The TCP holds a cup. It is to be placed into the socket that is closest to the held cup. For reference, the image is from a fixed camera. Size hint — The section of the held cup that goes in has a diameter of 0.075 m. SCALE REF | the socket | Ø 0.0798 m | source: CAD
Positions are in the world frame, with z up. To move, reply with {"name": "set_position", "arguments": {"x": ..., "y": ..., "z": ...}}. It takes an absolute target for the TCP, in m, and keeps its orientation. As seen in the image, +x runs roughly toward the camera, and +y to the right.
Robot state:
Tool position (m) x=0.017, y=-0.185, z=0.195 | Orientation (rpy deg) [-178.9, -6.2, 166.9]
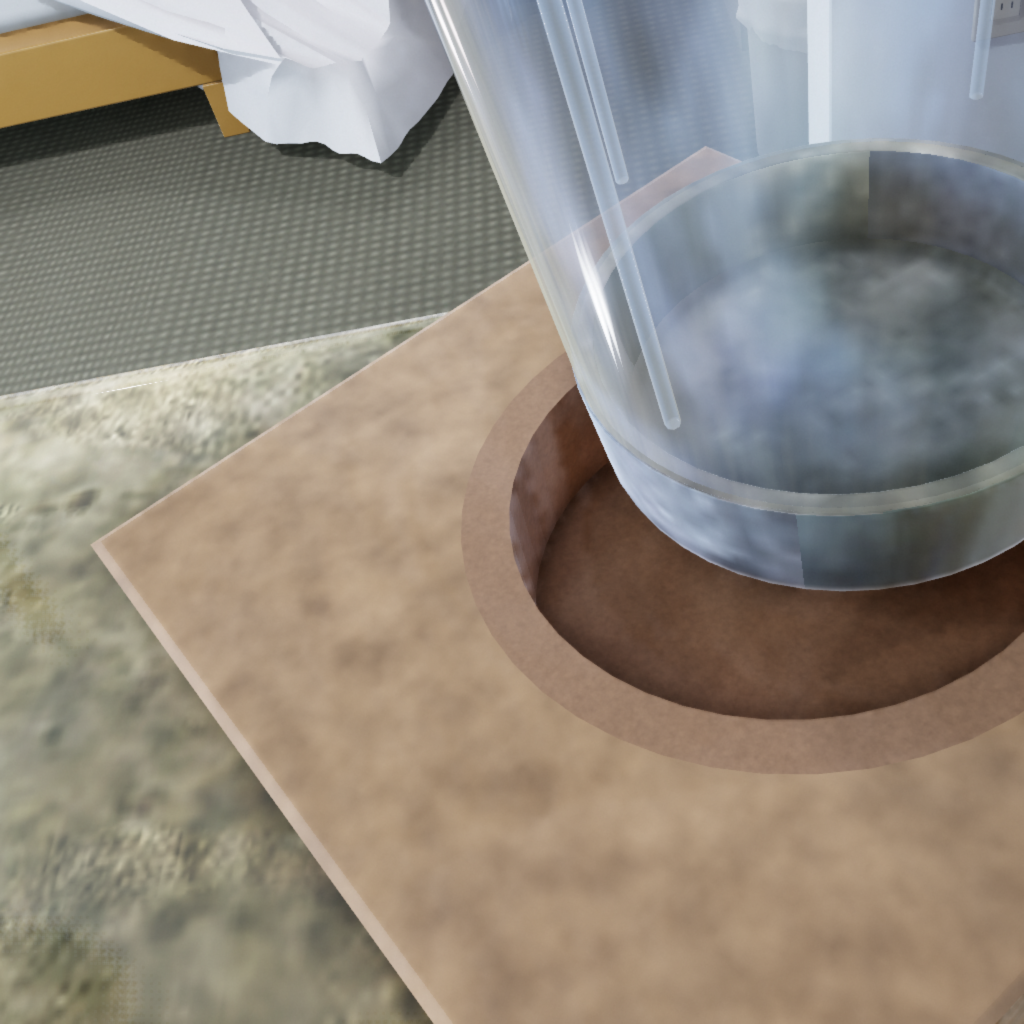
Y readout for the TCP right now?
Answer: -0.185
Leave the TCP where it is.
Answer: {"name": "set_position", "arguments": {"x": 0.017, "y": -0.185, "z": 0.195}}
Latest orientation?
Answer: [-178.9, -6.2, 166.9]
